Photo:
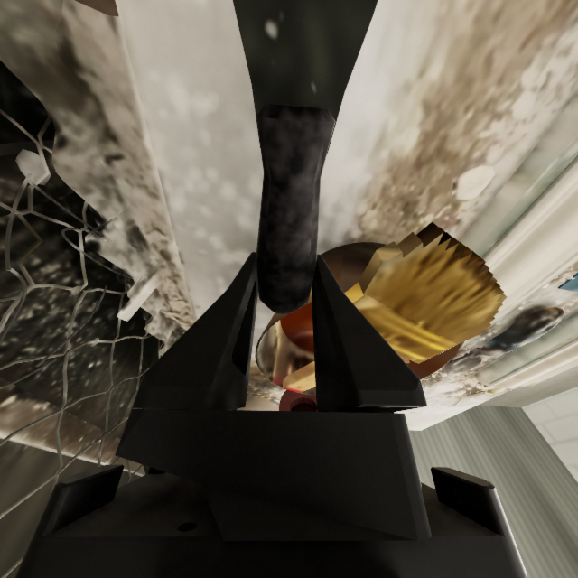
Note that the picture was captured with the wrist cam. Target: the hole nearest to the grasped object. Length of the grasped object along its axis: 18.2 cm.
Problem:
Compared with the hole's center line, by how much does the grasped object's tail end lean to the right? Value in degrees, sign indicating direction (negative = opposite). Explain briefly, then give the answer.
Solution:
Leading end at (283, 308)
50 mm back along its center line: (288, 245)
If it were straight, that would be at (275, 242)
The difference has a component of 12.1 px to the right
At about 1.99 px/mm, that's 12.1 / 1.99 = 6.1 mm
Its tail end leans asin(6.1 / 50) = 7° that way, so its leading end points to the left
Final answer: +7
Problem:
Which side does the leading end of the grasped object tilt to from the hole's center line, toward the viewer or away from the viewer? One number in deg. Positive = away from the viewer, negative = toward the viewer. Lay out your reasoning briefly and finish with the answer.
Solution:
If it were straight, the grasped object would be seen about 42° from end-on
It's seen about 38° from end-on
Its tail end leans 42 - 38 = 4° toward the viewer, so its leading end points away from the viewer
Final answer: +4
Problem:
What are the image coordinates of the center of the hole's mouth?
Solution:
(303, 407)
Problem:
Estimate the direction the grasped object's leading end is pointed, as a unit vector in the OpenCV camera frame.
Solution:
[-0.07, 0.69, 0.72]
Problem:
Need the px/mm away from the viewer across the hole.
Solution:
0.9
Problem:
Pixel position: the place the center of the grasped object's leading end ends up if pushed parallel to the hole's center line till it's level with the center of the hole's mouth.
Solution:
(294, 405)
